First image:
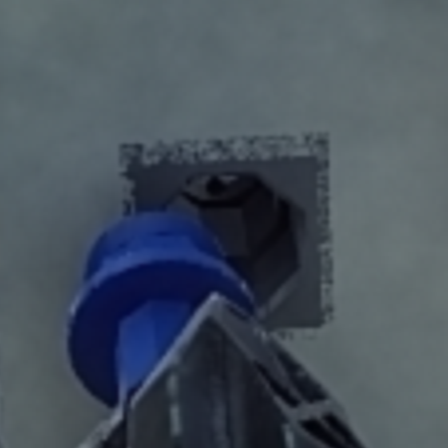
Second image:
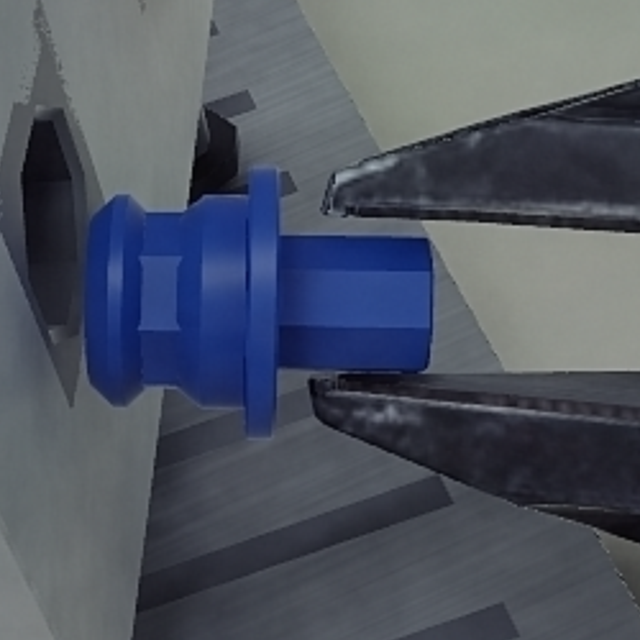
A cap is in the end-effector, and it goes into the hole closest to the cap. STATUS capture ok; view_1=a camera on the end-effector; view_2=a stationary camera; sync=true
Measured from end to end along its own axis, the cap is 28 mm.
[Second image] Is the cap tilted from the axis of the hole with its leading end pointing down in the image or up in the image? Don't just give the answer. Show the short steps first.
Leading end at (92, 300)
20 mm back along its center line: (330, 304)
If it were straight, that would be at (328, 288)
The difference has a component of 17.6 px down in the image
At about 12.06 px/mm, that's 17.6 / 12.06 = 1.5 mm
Its tail end leans asin(1.5 / 20) = 4° that way, so its leading end points up in the image
Answer: up
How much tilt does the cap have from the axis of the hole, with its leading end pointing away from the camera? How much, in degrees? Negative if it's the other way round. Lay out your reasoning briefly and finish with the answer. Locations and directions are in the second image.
If it were straight, the cap would be seen about 75° from end-on
It's seen about 85° from end-on
Its tail end leans 85 - 75 = 10° away from the camera, so its leading end points toward the camera
Answer: -10
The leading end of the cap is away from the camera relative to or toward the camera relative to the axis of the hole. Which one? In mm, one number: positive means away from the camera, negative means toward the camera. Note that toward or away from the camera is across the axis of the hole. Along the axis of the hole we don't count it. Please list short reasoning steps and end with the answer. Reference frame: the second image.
The second image: leading end at (92, 300), hole at (55, 222)
The first image: leading end at (154, 263), hole at (229, 245)
Let g be the gap along the axis, d the offset away from the second image's camera, and s the offset downward in the second image
s ≈ 6.9 mm
In the second image it looks 2.7 mm out along the axis: 0.96 g + 0.27 d - 0.01 s = 2.7
In the first image it looks -9.8 mm across the axis (right is positive): 0.62 d - 0.78 s = -9.8
Solving: g = 4.9 mm, d = -7.1 mm
Answer: -7.1
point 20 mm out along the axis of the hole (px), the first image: (238, 318)
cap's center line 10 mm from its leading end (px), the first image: (160, 311)
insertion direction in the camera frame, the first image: [-0.02, -0.20, 0.98]
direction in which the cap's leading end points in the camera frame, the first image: [-0.08, -0.36, 0.93]
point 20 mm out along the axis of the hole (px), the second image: (277, 208)
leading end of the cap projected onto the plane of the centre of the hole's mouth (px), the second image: (37, 303)
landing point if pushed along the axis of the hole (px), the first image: (153, 246)
